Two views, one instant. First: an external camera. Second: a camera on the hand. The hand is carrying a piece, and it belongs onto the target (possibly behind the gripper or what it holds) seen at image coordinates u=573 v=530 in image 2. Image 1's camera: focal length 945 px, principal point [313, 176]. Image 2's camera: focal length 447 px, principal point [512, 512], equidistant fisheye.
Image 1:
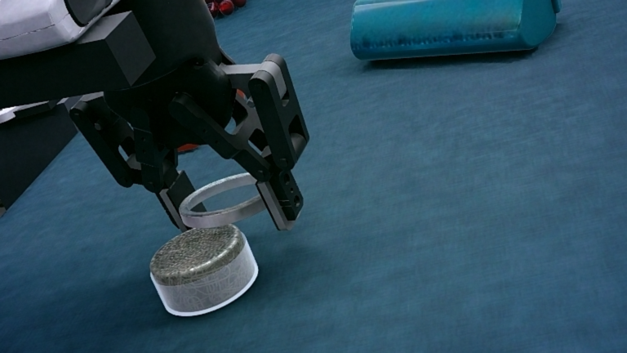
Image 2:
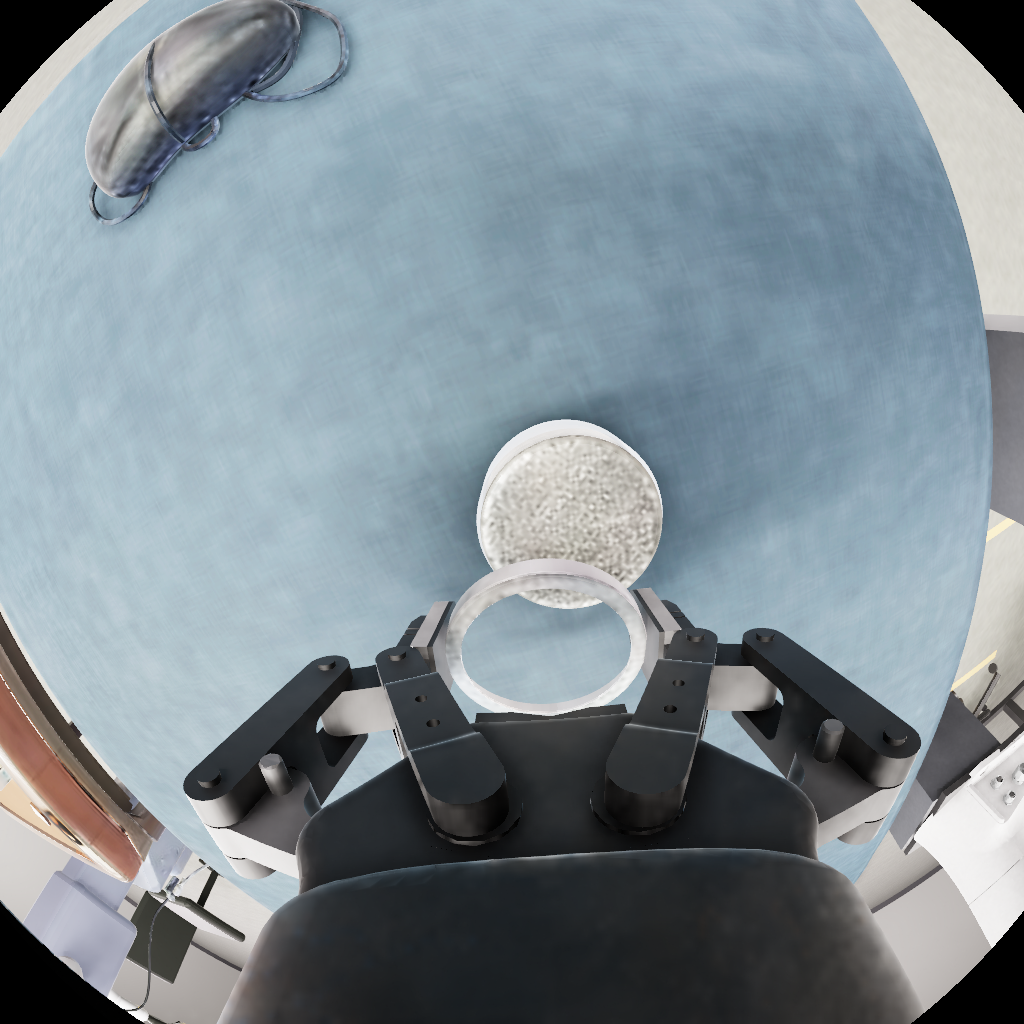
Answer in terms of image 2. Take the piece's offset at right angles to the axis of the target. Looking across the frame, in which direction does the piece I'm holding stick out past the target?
To the left.
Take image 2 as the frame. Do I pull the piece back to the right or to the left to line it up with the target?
right
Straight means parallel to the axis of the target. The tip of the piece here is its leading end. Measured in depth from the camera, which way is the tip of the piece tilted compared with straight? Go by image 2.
Toward the camera
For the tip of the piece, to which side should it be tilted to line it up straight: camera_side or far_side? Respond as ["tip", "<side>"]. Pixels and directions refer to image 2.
["tip", "far_side"]
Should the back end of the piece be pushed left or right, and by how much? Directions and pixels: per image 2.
Right, 1.5°
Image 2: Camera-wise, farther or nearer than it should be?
Farther
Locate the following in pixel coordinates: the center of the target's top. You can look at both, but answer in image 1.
[194, 247]
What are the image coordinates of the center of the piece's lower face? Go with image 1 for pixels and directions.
[232, 204]
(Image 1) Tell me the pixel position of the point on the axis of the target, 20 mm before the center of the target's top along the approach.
[181, 218]
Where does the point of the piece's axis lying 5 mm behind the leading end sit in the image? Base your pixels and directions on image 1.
[230, 197]
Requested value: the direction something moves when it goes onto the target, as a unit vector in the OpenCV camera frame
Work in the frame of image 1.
[0.32, 0.86, 0.39]
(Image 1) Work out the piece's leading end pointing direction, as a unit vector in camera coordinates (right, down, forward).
[0.27, 0.91, 0.32]
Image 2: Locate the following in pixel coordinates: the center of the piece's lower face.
[545, 642]
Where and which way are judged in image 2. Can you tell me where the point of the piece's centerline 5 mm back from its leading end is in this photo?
[546, 652]
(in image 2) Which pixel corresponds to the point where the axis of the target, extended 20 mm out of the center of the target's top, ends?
[582, 557]
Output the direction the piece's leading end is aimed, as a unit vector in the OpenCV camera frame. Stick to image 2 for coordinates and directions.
[0.02, -0.41, 0.91]
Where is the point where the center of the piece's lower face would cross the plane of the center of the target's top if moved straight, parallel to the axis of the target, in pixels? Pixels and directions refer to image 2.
[544, 630]
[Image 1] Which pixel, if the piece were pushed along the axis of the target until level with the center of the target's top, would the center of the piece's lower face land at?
[236, 213]
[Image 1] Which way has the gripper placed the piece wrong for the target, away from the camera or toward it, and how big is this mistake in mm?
Away from the camera, 20 mm.
